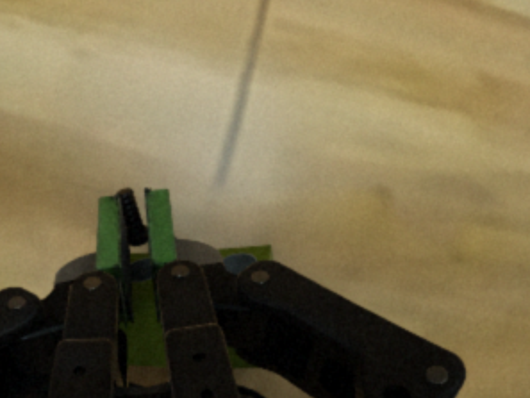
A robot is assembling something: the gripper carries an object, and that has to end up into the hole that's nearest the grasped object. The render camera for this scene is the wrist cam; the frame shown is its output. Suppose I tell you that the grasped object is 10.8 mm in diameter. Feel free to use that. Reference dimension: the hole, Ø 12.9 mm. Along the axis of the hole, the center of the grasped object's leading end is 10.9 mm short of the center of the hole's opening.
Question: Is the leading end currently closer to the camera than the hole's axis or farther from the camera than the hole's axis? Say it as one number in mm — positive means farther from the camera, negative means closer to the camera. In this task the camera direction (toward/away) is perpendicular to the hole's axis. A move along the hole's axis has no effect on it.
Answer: 0.5

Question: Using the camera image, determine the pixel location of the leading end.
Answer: [140, 242]

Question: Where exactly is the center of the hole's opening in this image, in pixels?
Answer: [142, 269]

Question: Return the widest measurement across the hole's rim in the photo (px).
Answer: 37

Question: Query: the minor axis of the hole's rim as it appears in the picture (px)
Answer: 20

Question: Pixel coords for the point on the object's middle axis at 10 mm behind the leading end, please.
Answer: [131, 216]

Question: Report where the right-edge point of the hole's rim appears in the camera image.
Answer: [160, 264]

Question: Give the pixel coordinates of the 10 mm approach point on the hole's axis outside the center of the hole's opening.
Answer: [135, 246]

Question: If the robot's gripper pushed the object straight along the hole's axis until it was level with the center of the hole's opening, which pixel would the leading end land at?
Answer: [148, 267]
